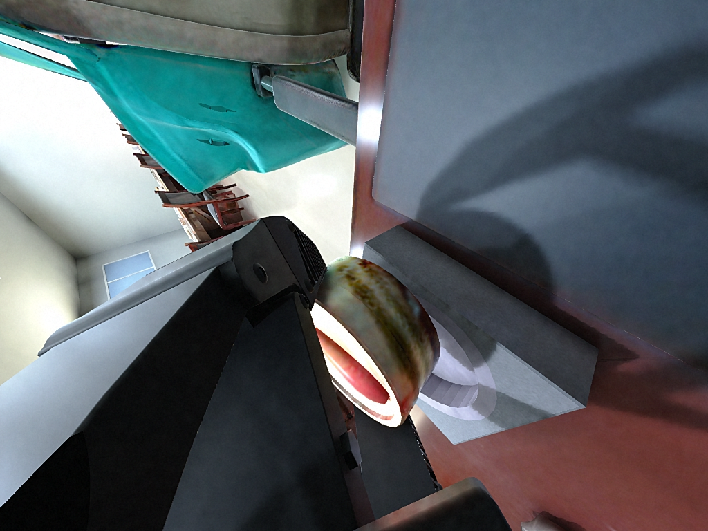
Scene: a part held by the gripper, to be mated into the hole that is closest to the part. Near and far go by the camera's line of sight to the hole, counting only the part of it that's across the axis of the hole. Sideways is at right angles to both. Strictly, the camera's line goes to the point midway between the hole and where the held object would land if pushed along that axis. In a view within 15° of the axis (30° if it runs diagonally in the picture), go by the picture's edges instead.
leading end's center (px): x=374, y=315
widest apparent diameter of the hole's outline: 140 px
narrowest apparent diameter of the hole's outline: 64 px
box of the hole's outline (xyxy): [369, 298, 478, 407]
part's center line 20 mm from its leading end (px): x=350, y=339
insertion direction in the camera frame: [0.74, -0.43, 0.52]
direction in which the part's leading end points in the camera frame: [0.67, -0.50, 0.55]
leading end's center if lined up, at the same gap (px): x=396, y=369
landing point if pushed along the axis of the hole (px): x=392, y=300
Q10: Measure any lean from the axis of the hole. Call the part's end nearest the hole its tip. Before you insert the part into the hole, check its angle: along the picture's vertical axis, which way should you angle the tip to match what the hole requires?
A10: Down
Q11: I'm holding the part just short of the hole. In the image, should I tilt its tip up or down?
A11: Down
